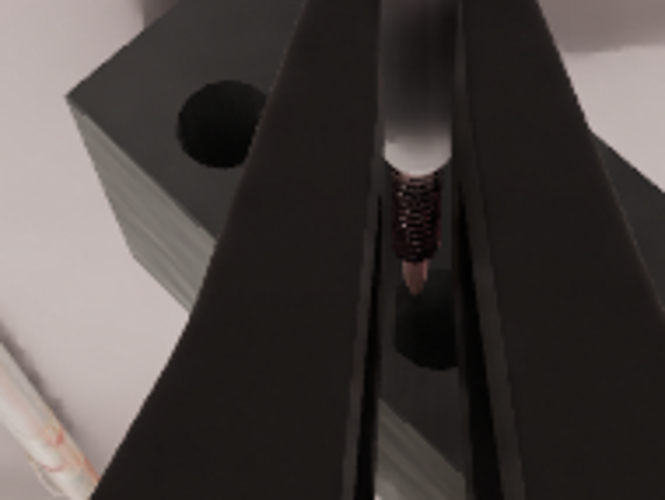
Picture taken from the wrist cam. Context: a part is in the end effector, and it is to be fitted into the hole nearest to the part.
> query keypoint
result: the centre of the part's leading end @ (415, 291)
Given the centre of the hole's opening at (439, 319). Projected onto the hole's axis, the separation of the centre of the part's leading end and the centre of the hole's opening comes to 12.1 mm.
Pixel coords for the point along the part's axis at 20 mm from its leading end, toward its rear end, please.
(416, 164)

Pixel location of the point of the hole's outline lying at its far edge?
(442, 268)

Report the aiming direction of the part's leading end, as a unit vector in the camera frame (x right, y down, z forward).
[-0.05, 0.46, 0.88]

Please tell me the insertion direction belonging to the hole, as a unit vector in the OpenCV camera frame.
[-0.06, 0.36, 0.93]

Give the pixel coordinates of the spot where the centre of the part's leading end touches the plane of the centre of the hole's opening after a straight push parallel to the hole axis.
(413, 338)

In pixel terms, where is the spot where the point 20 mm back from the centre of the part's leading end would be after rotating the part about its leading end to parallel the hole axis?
(418, 191)

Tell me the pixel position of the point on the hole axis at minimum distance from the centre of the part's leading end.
(443, 270)

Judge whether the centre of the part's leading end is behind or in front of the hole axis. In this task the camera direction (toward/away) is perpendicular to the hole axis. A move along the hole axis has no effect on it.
in front

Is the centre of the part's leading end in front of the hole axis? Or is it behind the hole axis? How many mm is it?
2.2 mm in front

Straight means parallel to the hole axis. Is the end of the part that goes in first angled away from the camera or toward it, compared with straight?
toward
